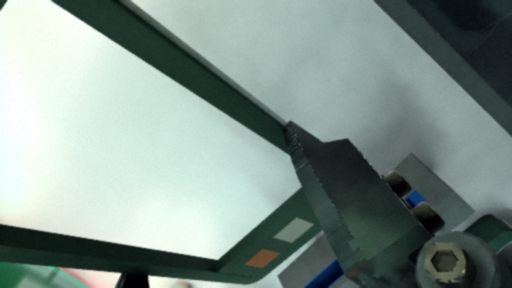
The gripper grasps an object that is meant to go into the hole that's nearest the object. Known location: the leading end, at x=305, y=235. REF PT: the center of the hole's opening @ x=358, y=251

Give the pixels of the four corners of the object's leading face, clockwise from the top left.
x=253, y=269, x=355, y=185, x=364, y=196, x=259, y=282

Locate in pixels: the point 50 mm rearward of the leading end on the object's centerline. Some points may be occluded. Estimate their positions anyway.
x=243, y=214

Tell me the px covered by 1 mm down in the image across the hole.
1.9

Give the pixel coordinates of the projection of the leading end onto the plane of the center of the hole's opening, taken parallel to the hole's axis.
x=340, y=245

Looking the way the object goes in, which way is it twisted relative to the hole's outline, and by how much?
Clockwise, 2°

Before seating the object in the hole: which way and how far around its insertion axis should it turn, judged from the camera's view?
counterclockwise 2°

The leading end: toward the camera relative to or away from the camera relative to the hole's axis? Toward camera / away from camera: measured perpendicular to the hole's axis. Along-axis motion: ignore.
away

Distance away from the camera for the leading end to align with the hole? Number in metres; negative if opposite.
-0.011

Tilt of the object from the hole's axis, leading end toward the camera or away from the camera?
away

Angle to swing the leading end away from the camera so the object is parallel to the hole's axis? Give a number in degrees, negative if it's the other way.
-4

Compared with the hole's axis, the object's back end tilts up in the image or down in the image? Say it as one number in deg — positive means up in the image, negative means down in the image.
1

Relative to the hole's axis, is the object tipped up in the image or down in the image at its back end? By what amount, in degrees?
up, 1°

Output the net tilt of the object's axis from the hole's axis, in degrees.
5°
